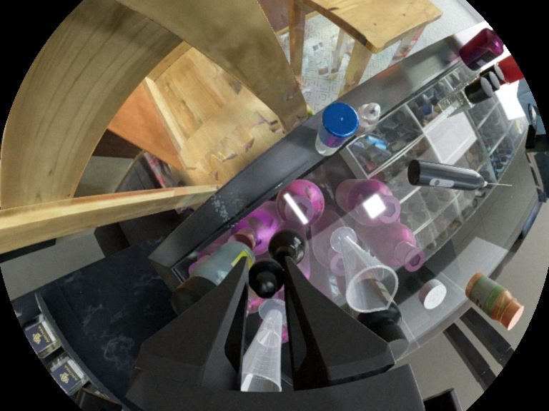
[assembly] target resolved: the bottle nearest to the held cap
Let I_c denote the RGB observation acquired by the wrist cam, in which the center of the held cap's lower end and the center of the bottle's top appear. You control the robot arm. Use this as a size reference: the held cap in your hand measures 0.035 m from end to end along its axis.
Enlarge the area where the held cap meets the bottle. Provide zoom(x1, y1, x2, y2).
zoom(220, 230, 340, 350)
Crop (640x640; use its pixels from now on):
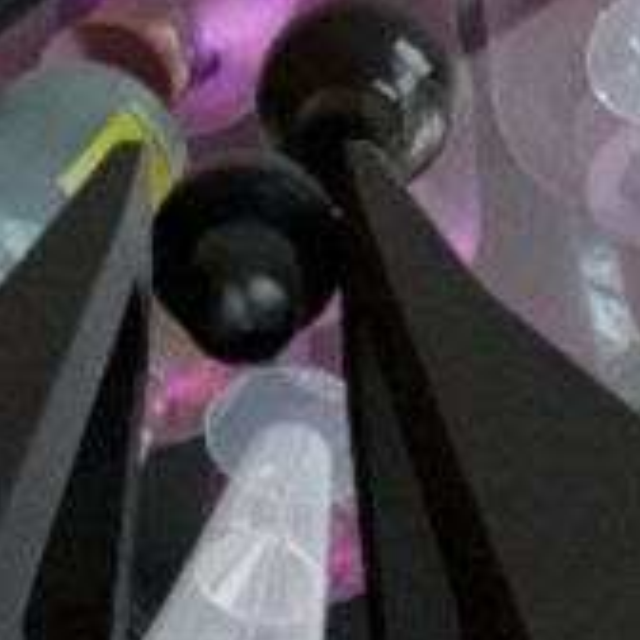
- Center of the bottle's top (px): (337, 160)
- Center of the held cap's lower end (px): (246, 235)
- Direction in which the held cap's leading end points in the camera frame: [-0.03, 0.12, 0.99]
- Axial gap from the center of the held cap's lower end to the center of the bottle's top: 3.13 cm
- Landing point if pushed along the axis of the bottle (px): (288, 139)
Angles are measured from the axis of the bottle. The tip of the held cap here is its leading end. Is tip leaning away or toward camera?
away
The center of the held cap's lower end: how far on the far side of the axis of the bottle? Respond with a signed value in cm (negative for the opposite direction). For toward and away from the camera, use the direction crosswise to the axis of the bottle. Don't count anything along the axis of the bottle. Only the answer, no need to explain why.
-0.05
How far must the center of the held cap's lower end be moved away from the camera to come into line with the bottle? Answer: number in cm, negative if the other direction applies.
0.05
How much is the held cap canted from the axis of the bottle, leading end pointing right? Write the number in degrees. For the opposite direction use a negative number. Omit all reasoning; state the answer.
-6
